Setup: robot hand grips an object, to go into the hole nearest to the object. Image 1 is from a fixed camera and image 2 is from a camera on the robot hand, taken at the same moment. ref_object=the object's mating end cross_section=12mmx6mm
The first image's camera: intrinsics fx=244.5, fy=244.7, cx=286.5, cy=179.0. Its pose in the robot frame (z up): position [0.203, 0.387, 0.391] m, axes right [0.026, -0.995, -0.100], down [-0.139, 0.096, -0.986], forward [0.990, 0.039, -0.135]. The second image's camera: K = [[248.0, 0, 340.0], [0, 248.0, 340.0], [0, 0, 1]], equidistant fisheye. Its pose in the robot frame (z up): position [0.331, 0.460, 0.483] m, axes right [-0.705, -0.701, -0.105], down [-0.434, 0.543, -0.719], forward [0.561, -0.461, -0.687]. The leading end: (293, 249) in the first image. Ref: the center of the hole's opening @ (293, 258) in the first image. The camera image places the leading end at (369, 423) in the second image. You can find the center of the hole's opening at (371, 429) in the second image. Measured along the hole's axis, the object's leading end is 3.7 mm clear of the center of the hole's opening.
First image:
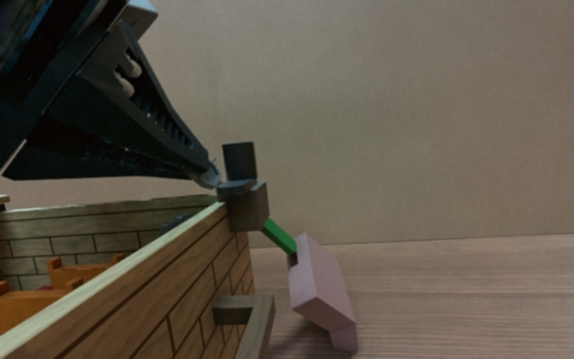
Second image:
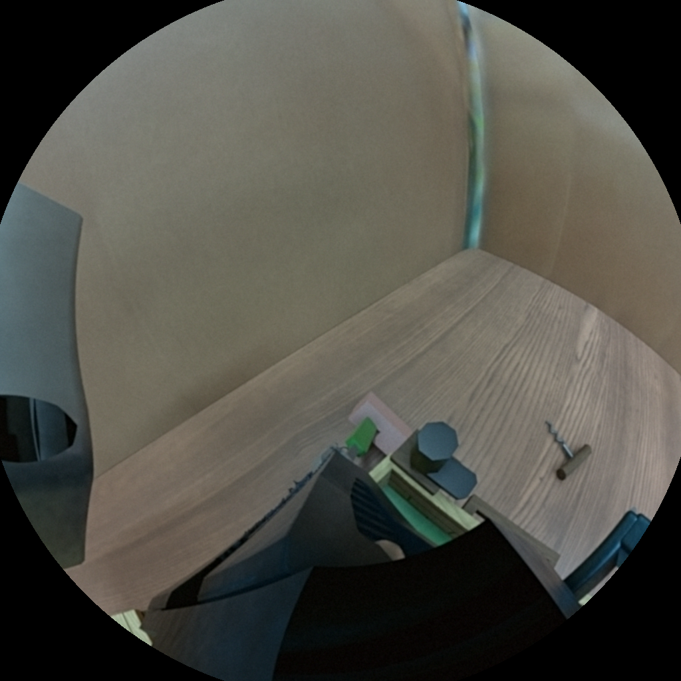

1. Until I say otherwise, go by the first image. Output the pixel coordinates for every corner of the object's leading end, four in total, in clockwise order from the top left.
(291, 246), (296, 243), (296, 253), (290, 255)

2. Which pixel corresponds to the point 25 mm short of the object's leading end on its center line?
(273, 231)

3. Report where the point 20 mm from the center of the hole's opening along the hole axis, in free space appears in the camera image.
(277, 246)

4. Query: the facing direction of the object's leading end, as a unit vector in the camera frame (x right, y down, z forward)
[0.64, 0.66, 0.40]

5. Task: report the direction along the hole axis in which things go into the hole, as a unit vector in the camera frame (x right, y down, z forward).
[0.63, 0.61, 0.47]

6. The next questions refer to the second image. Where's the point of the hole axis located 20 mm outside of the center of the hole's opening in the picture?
(369, 437)

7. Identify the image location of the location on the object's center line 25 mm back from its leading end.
(365, 431)

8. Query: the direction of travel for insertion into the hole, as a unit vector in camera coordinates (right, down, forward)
[0.18, 0.05, 0.98]

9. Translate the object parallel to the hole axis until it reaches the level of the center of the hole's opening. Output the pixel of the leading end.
(370, 422)

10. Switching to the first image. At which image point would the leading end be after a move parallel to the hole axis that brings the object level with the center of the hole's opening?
(296, 251)

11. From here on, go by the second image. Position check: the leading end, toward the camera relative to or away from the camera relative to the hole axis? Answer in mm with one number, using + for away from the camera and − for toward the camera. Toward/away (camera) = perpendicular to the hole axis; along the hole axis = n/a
-6

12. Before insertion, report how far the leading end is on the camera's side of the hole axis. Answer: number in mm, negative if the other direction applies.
6

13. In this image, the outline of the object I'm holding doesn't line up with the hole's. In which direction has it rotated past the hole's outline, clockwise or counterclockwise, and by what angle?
Clockwise, 6°.

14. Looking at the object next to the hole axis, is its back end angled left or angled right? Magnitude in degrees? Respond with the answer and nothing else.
4° left

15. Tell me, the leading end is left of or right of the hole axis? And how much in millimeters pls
2 mm left

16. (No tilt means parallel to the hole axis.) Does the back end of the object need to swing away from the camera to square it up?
Yes

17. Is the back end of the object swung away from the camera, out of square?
No
